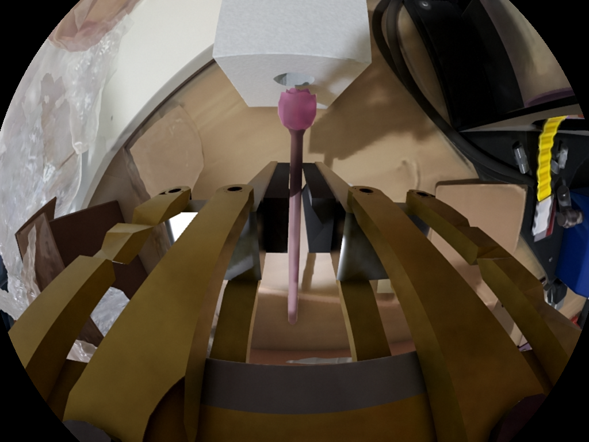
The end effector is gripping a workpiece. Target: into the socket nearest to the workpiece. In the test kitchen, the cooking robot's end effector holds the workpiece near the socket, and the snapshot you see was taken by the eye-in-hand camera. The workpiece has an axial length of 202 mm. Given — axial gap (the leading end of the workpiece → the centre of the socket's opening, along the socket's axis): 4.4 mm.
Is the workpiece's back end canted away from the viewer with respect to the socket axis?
yes
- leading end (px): (298, 88)
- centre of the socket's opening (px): (294, 80)
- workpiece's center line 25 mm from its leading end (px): (297, 133)
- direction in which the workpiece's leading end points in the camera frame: [0.02, -0.85, -0.52]
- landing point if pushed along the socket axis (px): (298, 81)
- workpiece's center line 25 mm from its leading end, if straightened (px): (296, 133)
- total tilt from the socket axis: 15°
